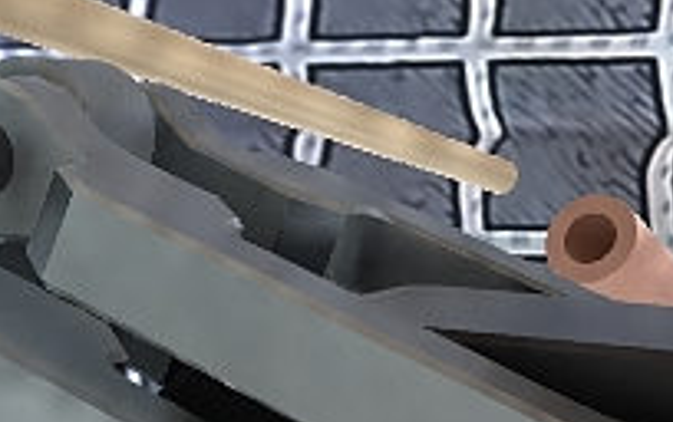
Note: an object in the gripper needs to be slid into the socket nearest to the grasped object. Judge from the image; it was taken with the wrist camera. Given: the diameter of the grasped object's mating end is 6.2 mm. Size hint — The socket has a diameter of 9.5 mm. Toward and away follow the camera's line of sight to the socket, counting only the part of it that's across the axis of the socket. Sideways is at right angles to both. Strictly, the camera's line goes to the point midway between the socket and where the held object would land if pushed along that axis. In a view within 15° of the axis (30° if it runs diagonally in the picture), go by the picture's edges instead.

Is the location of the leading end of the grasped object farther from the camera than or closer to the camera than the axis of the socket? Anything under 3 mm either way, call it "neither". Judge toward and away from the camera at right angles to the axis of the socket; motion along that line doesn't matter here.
farther
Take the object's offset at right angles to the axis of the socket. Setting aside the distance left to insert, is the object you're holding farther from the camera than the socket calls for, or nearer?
Farther
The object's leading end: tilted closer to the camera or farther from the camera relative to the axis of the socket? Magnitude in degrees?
12.1° farther
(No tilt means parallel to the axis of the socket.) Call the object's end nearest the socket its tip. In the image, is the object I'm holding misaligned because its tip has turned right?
Yes
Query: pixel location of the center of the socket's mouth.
(590, 238)
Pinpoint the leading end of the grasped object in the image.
(504, 177)
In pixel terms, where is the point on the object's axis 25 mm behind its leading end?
(433, 152)
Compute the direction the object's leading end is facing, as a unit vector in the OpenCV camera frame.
[0.60, 0.21, 0.77]
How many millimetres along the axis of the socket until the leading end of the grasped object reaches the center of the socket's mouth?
19 mm
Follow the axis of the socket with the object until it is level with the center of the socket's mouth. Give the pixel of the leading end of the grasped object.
(551, 223)
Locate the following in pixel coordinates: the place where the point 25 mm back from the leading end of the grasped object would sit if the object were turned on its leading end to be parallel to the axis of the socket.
(435, 109)
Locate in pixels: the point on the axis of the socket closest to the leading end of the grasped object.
(544, 191)
